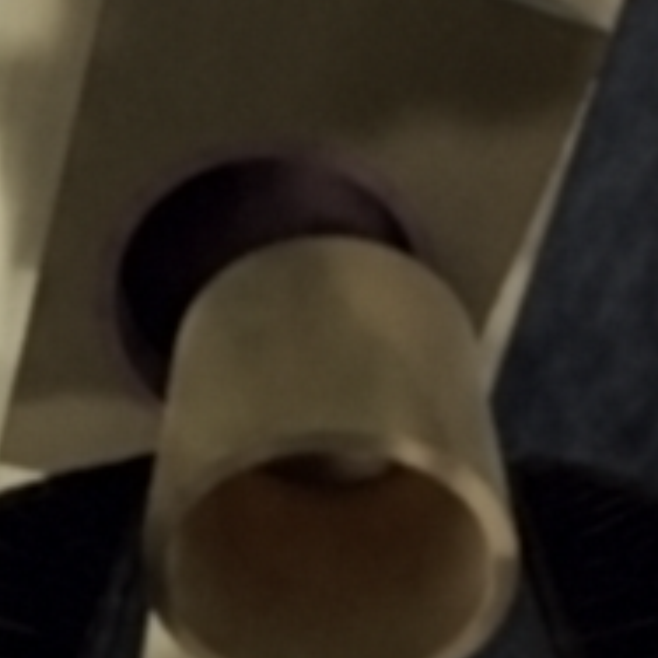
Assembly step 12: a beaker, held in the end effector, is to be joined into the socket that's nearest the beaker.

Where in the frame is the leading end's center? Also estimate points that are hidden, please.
[326, 368]

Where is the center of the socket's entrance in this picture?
[269, 306]

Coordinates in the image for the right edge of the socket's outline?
[421, 282]

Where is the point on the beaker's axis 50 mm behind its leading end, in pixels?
[329, 548]

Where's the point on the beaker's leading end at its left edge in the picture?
[178, 383]

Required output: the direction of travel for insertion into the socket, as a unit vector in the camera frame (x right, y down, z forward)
[-0.08, -0.48, 0.87]

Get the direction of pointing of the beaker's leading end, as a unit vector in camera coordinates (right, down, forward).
[0.00, -0.59, 0.81]

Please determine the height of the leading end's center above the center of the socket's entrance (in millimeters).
5 mm

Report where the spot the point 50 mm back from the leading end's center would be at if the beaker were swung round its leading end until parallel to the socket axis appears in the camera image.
[356, 518]

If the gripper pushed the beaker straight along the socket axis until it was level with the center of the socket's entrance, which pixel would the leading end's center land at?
[324, 356]

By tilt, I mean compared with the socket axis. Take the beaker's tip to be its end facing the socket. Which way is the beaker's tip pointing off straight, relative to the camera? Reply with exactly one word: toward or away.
toward

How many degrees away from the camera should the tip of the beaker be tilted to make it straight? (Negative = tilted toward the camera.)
6.1°

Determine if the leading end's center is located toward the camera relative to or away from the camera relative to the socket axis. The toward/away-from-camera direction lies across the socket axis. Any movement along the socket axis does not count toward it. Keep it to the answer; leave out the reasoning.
Away
